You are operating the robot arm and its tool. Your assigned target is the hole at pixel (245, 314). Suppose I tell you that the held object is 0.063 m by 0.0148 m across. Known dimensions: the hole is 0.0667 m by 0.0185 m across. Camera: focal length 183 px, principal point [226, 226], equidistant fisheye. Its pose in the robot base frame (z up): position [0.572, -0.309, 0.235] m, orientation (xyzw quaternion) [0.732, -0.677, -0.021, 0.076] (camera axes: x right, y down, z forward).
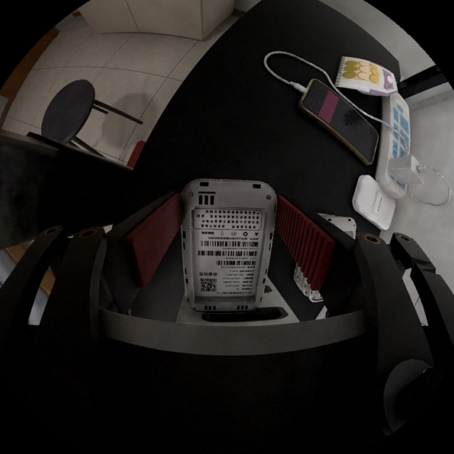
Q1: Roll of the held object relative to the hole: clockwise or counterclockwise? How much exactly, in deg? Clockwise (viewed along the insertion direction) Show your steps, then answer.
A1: Across its leading end, its midline runs from [197, 310] to [250, 309]
Matched to the hole, that would run from [197, 310] to [250, 309]
So it's rolled about 0°
Answer: 0°
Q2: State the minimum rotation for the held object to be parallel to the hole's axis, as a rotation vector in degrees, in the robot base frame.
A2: [0, 11, 0]
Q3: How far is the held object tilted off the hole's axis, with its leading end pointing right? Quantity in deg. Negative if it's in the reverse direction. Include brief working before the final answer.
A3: Leading end at [223, 310]
50 mm back along its center line: [226, 262]
If it were straight, that would be at [225, 257]
The difference has a component of 1.4 px right
At about 1.31 px/mm, that's 1.4 / 1.31 = 1.1 mm
Its back end leans asin(1.1 / 50) = 1° that way, so its leading end points left
Answer: -1
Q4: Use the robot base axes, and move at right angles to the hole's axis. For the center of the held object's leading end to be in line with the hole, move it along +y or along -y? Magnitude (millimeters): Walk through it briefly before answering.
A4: Move right ≈ 19.7 mm, along [0.04, -0.99, 0.15]
Move to the far side ≈ 1.5 mm, along [0.01, -0.15, -0.99]
y: 19.7 × -0.99 + 1.5 × -0.15 = -19.7 mm
Answer: 19.7 mm -y
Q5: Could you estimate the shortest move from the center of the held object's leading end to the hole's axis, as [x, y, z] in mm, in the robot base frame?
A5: [0.9, -19.7, 1.5]
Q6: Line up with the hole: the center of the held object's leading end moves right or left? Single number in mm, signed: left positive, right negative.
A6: -19.7
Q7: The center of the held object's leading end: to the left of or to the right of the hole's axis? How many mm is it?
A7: 19.7 mm left
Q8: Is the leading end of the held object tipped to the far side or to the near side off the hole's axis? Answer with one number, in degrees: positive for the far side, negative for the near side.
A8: 11
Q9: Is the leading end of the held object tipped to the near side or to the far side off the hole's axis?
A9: Far side
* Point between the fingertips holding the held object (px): [228, 207]
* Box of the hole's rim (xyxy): [208, 307, 282, 321]
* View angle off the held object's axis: 45°
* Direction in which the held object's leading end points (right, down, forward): [-0.04, 0.95, 0.32]
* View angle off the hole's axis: 55°
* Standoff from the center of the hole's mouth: 4.2 mm
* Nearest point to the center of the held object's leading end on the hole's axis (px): [246, 310]
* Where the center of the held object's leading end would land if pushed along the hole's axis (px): [223, 314]
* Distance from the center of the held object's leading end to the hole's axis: 19.8 mm
